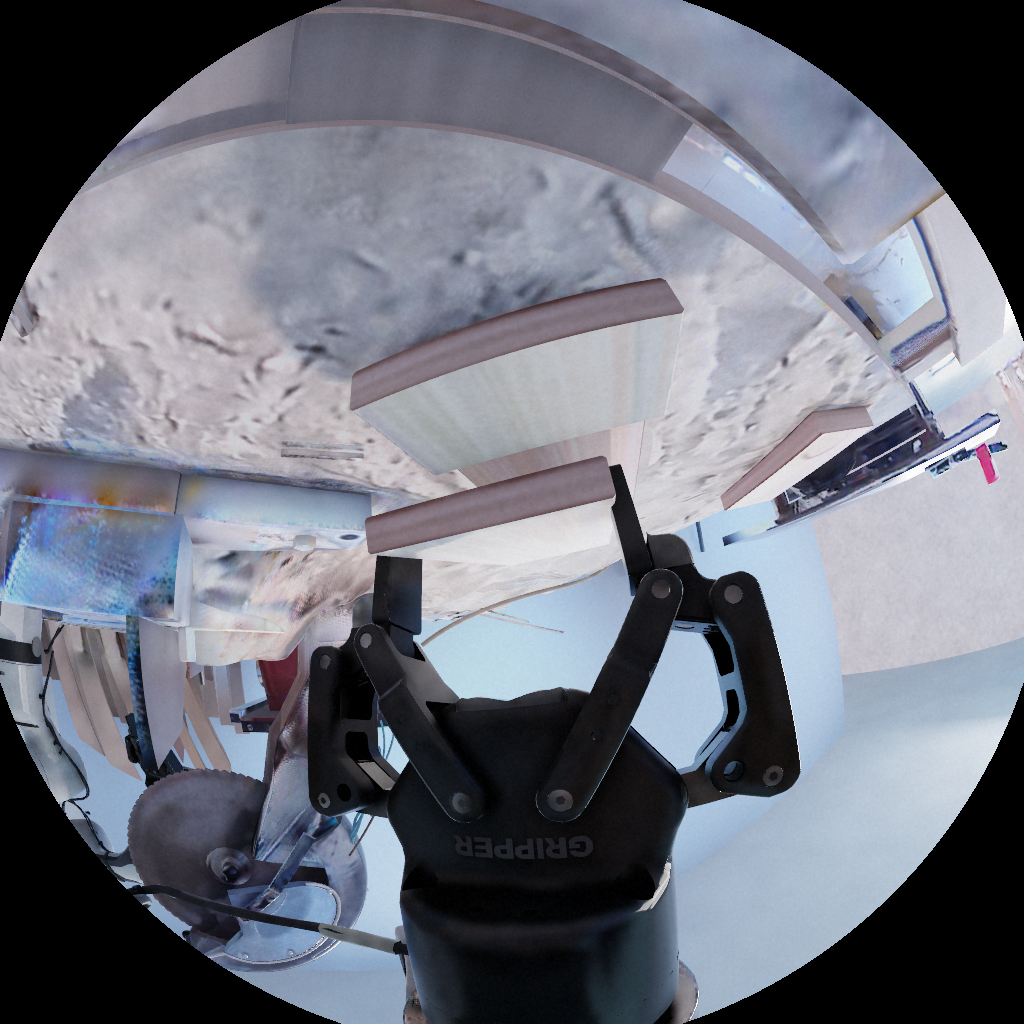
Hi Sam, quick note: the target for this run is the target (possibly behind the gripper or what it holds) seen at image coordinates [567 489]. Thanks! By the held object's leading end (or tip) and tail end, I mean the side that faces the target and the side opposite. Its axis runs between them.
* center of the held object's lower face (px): (533, 525)
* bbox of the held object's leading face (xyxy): [364, 454, 606, 550]
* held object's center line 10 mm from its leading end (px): (537, 544)
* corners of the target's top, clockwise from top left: (419, 437), (652, 373), (632, 513), (531, 537)
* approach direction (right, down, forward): [-0.16, -0.94, 0.30]
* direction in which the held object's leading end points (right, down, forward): [-0.19, -0.96, 0.20]
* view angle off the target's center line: 71 degrees

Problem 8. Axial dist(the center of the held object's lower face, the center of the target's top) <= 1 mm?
no
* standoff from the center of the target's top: 14.4 mm
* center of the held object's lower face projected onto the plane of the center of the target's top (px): (528, 499)

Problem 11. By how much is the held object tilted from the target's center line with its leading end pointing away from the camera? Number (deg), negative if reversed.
-6

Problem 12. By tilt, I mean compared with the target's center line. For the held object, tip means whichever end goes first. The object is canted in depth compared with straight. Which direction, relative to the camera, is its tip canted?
Toward the camera

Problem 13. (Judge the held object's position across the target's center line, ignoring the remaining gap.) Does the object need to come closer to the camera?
Yes.

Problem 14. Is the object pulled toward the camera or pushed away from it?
pushed

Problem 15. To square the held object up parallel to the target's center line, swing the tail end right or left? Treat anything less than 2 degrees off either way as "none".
none
